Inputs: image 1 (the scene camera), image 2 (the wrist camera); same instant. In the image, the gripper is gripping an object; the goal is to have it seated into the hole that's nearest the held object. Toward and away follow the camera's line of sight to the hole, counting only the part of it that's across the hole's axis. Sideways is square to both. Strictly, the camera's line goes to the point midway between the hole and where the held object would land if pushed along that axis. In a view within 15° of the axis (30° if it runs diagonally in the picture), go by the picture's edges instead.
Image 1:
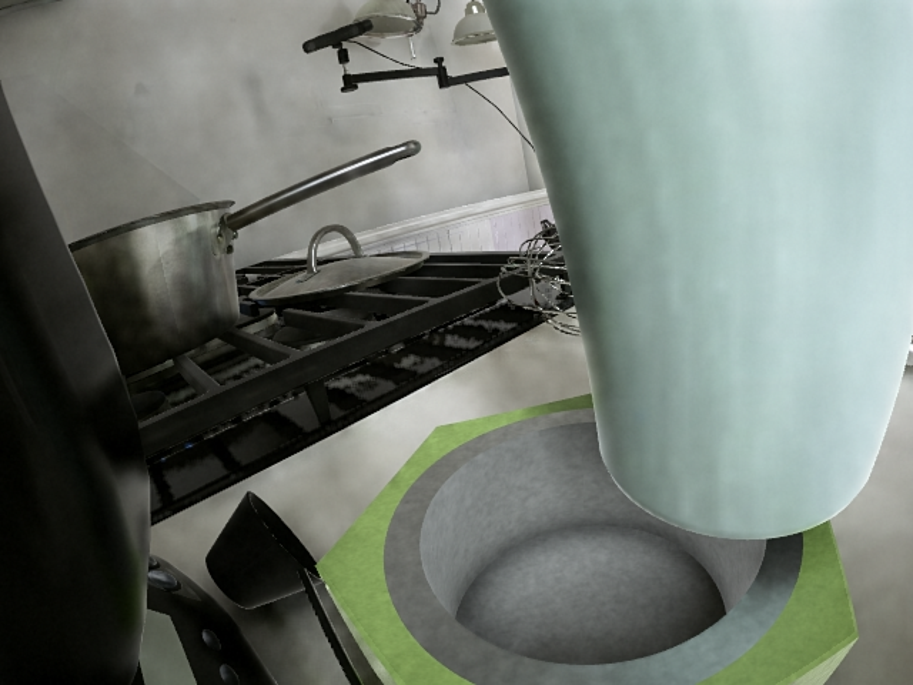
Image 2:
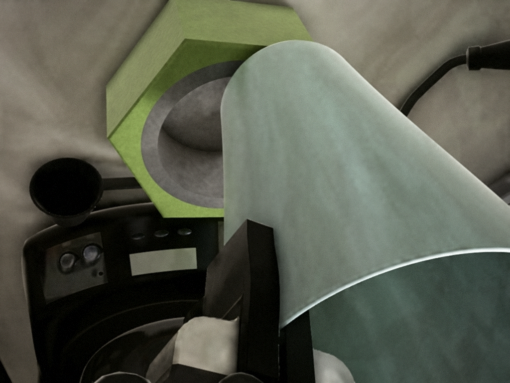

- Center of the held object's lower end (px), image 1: [735, 452]
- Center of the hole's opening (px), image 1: [593, 511]
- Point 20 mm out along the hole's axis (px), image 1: [591, 424]
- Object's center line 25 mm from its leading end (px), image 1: [745, 335]
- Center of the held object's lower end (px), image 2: [287, 102]
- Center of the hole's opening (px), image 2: [234, 142]
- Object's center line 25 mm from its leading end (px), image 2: [302, 135]
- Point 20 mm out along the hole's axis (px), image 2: [242, 171]
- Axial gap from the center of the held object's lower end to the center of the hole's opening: 5 mm
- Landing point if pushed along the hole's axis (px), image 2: [284, 95]
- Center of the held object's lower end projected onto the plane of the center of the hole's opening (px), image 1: [732, 472]
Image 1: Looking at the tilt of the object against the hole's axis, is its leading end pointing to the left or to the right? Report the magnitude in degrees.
1° right
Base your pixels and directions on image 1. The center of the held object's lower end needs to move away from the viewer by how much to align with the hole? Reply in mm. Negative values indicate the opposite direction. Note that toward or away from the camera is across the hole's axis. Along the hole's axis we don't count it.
-15
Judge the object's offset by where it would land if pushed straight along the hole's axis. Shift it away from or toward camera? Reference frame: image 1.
Toward
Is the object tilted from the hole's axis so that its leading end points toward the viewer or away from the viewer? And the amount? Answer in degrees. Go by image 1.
3° toward
